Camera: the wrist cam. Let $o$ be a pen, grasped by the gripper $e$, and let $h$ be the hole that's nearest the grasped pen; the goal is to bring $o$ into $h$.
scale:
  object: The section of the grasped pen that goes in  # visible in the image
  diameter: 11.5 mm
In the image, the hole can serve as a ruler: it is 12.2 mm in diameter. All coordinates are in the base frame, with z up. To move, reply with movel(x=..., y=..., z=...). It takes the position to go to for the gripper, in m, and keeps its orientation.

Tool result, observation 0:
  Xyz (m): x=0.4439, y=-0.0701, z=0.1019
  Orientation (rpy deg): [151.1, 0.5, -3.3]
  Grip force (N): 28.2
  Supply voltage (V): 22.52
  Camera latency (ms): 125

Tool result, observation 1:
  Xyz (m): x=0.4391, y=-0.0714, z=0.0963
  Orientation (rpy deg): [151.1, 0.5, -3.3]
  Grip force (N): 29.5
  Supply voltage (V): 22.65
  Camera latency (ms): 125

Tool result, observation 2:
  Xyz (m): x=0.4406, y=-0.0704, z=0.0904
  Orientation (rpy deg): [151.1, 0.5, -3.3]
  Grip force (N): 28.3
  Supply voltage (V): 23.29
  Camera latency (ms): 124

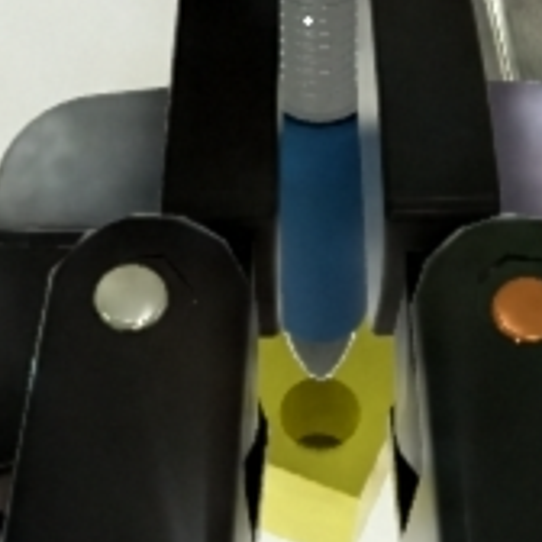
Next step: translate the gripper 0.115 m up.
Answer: movel(x=0.4406, y=-0.0704, z=0.2054)

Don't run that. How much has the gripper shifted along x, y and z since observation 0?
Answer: x=-0.0033, y=-0.0003, z=-0.0115
